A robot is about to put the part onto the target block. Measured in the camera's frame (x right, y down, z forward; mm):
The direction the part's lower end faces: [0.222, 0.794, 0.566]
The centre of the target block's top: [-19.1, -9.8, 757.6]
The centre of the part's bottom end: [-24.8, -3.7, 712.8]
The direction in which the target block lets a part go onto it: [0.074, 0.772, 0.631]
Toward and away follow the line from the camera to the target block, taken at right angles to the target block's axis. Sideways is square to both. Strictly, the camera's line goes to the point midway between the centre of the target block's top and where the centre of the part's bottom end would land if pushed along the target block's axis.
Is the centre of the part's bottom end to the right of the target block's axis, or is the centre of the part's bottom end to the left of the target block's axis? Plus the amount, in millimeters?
7.7 mm left
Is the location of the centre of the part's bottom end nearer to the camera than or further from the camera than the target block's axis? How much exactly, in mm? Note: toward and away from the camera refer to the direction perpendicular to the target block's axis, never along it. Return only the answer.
38.0 mm nearer
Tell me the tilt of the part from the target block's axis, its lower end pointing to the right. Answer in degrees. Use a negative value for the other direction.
8
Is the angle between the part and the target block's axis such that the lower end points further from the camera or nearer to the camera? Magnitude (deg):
5° nearer
